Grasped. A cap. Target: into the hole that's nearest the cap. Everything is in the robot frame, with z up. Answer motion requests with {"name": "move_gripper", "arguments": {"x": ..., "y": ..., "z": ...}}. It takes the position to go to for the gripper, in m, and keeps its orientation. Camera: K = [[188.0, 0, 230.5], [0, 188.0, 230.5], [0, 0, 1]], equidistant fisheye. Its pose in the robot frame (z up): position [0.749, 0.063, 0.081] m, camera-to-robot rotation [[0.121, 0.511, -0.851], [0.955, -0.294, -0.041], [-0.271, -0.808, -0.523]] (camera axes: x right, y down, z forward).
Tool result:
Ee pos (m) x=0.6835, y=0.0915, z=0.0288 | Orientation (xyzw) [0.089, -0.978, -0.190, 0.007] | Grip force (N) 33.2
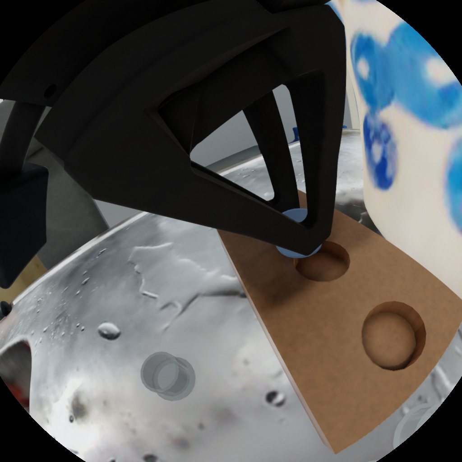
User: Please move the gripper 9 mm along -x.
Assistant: {"name": "move_gripper", "arguments": {"x": 0.6745, "y": 0.0915, "z": 0.0288}}
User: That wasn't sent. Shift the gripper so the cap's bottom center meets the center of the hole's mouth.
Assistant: {"name": "move_gripper", "arguments": {"x": 0.6976, "y": 0.0962, "z": 0.0279}}
